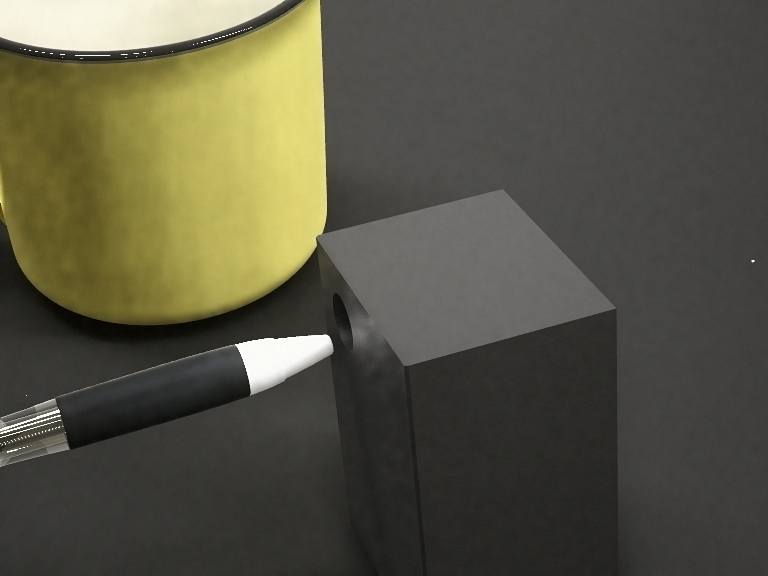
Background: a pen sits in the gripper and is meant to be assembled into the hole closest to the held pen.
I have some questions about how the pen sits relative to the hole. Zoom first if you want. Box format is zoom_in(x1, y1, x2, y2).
zoom_in(150, 190, 400, 440)
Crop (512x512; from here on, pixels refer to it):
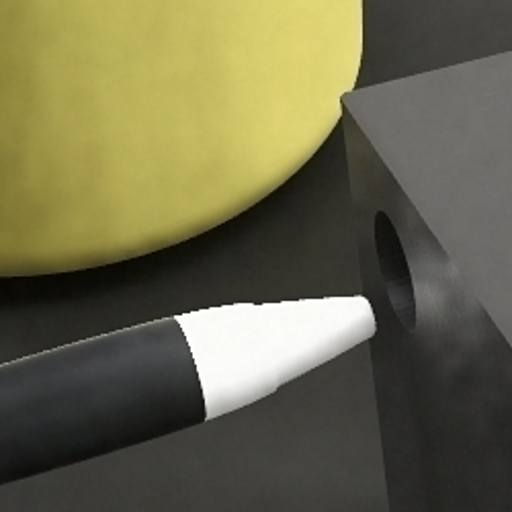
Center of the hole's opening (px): (395, 271)
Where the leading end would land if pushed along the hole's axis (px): (398, 307)

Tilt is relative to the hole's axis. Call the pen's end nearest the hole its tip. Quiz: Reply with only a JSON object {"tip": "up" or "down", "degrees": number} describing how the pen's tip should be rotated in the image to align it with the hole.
{"tip": "down", "degrees": 1.6}

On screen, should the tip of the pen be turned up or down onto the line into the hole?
down
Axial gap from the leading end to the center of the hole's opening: 2.9 mm
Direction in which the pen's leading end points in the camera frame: [0.93, -0.27, 0.25]
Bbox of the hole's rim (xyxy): [374, 210, 416, 332]
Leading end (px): (369, 315)

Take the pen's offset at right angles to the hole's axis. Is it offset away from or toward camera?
Away

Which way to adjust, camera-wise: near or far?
Near.
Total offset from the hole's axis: 4.4 mm
